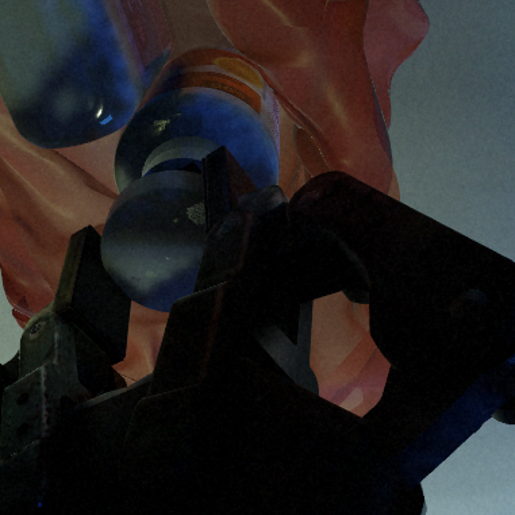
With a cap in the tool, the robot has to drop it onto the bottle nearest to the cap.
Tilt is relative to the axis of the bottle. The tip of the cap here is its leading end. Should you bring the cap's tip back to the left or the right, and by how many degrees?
The right, 5°
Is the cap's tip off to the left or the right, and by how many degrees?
The left, 5°
